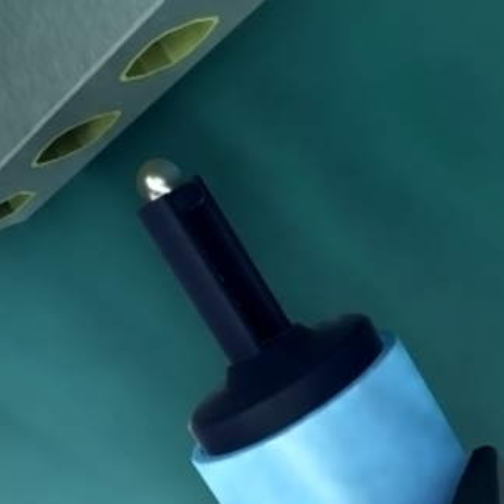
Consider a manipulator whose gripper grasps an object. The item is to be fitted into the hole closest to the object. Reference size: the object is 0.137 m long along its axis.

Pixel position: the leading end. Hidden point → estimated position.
(147, 161)
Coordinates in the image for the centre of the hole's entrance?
(76, 138)
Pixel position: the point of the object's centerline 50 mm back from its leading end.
(308, 419)
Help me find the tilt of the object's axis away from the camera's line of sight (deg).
86°
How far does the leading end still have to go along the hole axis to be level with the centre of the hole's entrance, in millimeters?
8.3 mm
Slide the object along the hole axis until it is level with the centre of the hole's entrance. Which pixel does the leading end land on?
(118, 116)
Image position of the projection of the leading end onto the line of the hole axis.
(106, 184)
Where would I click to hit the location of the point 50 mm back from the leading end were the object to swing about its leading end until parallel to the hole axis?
(314, 423)
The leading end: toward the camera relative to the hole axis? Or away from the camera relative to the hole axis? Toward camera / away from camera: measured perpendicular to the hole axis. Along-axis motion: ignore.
away
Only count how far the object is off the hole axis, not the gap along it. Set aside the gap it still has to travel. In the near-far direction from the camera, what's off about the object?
It's too far from the camera.
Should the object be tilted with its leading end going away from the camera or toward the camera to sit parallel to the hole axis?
away
